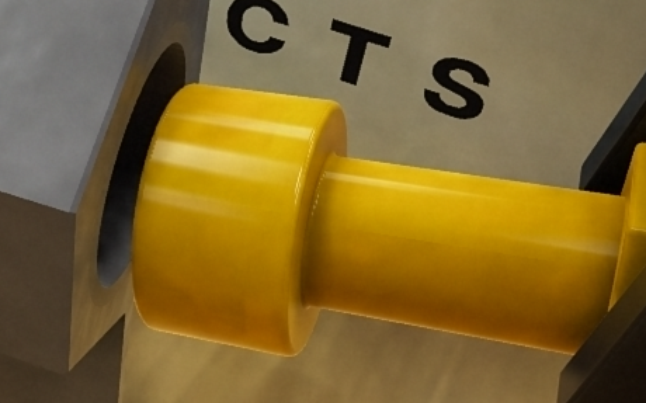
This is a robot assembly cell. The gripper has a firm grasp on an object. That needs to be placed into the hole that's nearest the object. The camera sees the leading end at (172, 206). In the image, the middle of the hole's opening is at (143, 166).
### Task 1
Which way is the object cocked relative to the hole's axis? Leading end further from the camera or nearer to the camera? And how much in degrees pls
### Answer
further, 6 deg
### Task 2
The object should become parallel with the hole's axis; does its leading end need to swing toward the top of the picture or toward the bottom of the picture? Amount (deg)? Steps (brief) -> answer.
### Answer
Leading end at (172, 206)
30 mm back along its center line: (437, 250)
If it were straight, that would be at (429, 284)
The difference has a component of 35.2 px toward the top of the picture
At about 9.2 px/mm, that's 35.2 / 9.2 = 3.8 mm
Its rear end leans asin(3.8 / 30) = 7° that way, so its leading end points toward the bottom of the picture
Final answer: up, 7 deg
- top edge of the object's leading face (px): (193, 84)
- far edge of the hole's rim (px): (165, 174)
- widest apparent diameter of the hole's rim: 255 px
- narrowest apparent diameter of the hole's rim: 52 px
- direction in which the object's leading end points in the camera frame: [-0.92, -0.17, 0.36]
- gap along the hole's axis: 4.9 mm
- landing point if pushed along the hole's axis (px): (132, 194)
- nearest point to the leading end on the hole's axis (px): (182, 178)
